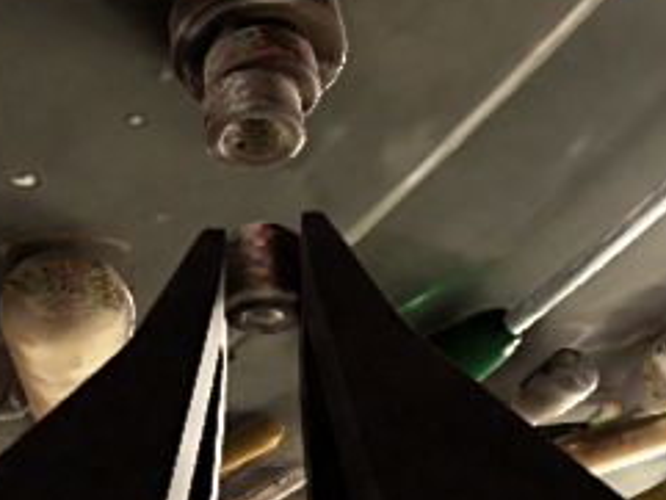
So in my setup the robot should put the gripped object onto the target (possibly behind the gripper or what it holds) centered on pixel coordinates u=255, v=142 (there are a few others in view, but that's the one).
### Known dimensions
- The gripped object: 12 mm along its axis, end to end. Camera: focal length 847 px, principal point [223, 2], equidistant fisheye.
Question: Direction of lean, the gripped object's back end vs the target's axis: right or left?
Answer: Left
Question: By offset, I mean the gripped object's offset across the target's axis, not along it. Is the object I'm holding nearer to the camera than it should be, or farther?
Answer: It's nearer than it should be.
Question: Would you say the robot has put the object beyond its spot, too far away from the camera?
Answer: No
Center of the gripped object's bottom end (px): [263, 241]
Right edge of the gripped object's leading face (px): [304, 239]
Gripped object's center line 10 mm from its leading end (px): [263, 303]
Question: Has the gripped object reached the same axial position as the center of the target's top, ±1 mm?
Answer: No
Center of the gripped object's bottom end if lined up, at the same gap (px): [268, 248]
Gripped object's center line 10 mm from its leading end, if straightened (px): [270, 302]
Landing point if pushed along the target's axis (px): [250, 135]
